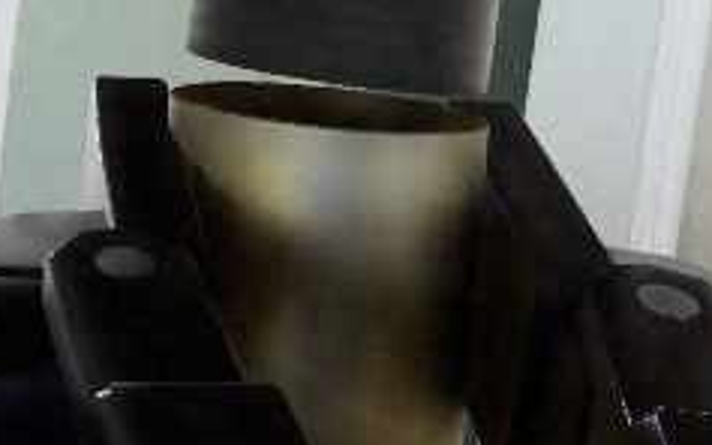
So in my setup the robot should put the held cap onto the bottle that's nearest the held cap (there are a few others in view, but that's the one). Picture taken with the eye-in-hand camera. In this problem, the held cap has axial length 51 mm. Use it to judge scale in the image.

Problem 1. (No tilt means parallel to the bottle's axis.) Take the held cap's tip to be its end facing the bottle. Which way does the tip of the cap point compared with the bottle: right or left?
Left
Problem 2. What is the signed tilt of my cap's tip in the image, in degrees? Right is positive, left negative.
-2°
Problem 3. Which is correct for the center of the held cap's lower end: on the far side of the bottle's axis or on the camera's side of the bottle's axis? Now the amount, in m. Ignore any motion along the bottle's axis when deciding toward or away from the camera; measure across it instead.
Unclear from this view: somewhere between 0.0090 m to the camera's side and 0.0030 m to the far side. A closer look or another angle would help.
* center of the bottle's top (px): x=333, y=67
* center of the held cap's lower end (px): x=327, y=104
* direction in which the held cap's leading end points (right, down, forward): [0.08, -0.99, -0.06]
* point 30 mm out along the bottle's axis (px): x=293, y=370
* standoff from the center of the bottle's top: 0.0033 m
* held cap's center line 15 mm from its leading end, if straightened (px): x=306, y=258
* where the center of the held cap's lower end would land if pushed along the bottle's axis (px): x=331, y=69
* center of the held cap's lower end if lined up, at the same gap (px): x=329, y=101
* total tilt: 2°
